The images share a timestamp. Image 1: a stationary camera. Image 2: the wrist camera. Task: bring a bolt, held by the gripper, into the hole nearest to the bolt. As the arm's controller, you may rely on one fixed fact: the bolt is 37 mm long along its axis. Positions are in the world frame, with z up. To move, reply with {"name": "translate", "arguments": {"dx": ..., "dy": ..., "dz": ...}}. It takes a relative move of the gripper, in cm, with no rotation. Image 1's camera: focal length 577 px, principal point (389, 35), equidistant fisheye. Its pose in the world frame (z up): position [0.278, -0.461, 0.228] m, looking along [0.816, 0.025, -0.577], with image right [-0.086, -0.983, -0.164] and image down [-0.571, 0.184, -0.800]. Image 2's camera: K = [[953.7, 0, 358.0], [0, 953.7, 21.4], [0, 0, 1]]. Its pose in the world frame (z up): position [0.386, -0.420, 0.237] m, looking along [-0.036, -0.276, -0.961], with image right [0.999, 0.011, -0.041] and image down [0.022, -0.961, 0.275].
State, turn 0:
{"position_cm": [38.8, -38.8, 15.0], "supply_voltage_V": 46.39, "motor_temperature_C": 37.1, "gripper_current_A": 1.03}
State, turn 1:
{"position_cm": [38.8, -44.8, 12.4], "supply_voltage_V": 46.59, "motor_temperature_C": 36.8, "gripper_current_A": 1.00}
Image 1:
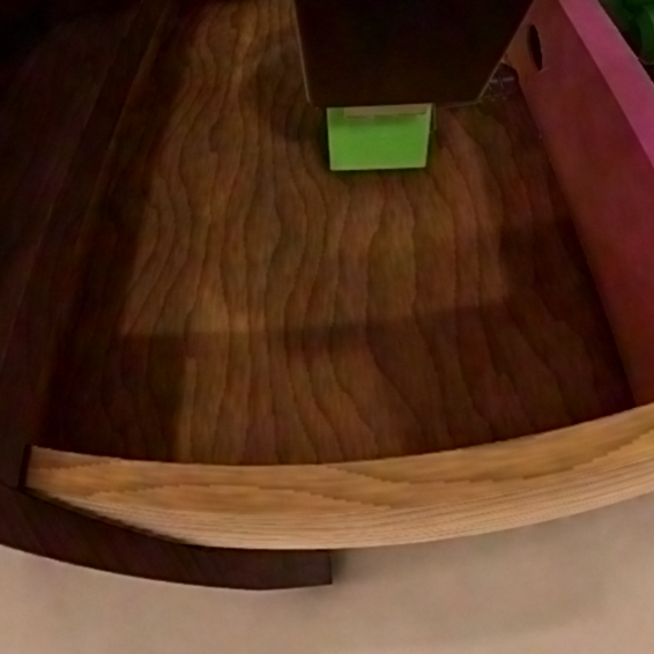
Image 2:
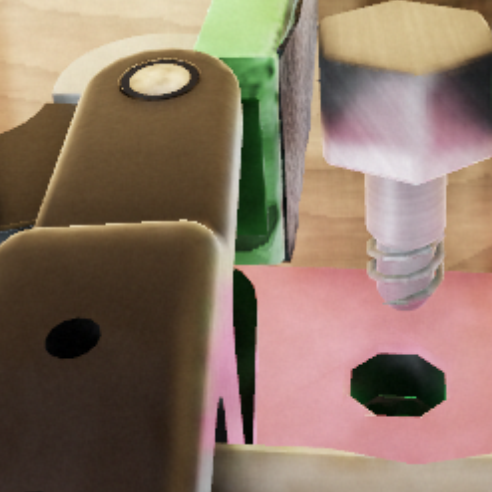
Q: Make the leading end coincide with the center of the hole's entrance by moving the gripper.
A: {"name": "translate", "arguments": {"dx": -0.1, "dy": -0.5, "dz": 1.0}}

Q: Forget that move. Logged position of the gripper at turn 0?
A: [38.8, -38.8, 15.0]
